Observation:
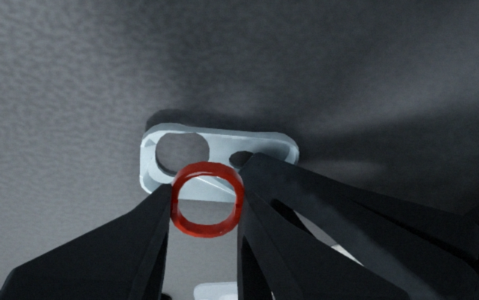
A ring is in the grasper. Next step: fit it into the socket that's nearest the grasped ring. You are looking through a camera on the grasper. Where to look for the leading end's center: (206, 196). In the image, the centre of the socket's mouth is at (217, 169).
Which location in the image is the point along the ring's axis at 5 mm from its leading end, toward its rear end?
(206, 208)

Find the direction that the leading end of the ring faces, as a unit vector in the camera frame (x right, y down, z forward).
[-0.02, -0.64, 0.77]

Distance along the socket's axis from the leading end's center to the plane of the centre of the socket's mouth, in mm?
22.7 mm

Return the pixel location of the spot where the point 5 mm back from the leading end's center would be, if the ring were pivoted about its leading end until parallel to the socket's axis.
(206, 210)

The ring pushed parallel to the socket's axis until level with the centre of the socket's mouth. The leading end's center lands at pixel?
(208, 140)

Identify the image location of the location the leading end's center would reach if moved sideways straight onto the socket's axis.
(217, 224)

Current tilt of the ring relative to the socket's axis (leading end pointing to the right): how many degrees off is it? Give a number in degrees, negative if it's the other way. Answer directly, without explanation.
1

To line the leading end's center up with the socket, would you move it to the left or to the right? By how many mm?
Right, 3.4 mm

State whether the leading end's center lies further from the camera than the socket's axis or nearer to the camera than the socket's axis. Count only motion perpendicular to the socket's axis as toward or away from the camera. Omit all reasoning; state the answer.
Nearer

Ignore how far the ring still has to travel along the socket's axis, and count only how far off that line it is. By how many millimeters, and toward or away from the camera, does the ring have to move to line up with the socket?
14.8 mm away from the camera.

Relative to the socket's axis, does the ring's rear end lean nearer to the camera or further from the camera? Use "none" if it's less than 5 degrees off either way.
Nearer
